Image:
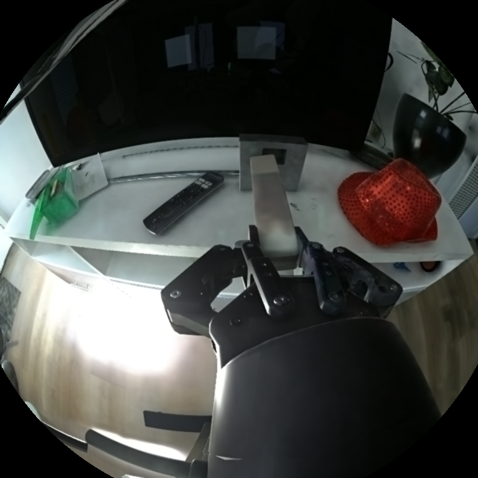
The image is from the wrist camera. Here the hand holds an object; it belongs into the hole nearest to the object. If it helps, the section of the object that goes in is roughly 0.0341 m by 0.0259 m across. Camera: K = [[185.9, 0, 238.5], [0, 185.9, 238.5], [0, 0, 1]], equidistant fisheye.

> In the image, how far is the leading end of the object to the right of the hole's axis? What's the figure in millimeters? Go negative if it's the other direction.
-17.6
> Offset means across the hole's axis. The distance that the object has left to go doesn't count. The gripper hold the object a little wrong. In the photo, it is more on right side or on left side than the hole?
Left side
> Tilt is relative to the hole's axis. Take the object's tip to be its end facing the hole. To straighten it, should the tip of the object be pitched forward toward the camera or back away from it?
The tip should be pitched forward toward the camera.
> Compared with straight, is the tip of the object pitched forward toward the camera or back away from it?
The tip is pitched back away from the camera.
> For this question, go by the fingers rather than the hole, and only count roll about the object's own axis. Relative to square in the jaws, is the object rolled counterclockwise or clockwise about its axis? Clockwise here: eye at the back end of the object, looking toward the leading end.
Counterclockwise
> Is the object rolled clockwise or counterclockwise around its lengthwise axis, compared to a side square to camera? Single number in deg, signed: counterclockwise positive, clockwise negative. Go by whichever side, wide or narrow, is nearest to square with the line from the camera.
-1.8
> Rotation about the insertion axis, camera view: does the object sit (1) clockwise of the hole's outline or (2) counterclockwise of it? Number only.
2
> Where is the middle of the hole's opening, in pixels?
(273, 156)
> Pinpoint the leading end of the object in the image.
(263, 162)
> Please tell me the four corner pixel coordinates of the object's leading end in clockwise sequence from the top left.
(250, 156), (273, 153), (274, 169), (252, 171)
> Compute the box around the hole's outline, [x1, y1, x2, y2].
[261, 147, 287, 164]
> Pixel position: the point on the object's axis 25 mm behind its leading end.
(264, 172)
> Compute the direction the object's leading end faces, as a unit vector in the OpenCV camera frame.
[0.02, -0.80, 0.60]
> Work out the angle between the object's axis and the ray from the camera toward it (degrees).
30.1°
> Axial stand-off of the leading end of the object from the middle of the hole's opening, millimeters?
Can't tell exactly at this size: about 6 to 35 mm. A closer look would settle it.
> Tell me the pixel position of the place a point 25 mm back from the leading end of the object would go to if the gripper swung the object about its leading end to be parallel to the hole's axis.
(264, 172)
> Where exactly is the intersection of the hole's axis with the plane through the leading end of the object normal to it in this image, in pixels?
(275, 162)
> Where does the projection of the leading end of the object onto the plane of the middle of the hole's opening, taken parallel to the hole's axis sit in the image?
(261, 157)
